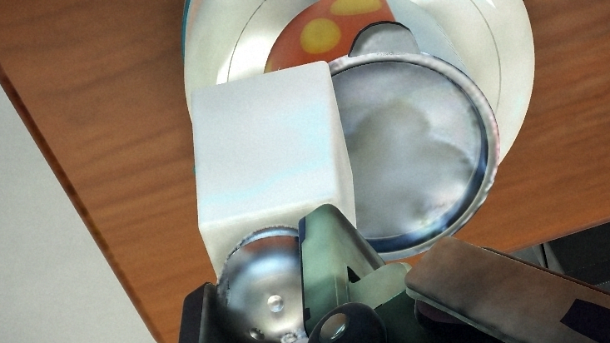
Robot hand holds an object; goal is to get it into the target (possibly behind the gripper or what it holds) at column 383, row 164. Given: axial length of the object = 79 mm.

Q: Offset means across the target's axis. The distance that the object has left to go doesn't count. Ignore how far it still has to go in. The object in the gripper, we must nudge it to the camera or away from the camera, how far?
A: Away from the camera, 15 mm.
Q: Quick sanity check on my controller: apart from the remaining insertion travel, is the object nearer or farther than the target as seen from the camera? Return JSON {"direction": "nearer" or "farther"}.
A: {"direction": "nearer"}
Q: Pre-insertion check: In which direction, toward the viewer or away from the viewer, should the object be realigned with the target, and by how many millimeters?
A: Away from the viewer, 15 mm
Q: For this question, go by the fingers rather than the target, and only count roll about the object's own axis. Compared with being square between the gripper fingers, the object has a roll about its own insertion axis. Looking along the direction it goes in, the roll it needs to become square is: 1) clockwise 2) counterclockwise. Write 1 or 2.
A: 2
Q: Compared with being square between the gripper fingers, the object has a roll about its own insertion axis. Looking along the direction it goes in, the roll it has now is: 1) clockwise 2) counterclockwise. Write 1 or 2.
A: 1
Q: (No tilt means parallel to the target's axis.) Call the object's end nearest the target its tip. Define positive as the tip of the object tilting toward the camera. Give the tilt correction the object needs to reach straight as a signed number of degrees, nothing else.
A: -1.5
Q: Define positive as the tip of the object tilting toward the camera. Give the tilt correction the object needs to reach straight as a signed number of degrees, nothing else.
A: -1.5
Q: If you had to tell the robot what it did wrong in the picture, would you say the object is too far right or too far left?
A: I'd say it's too far left.
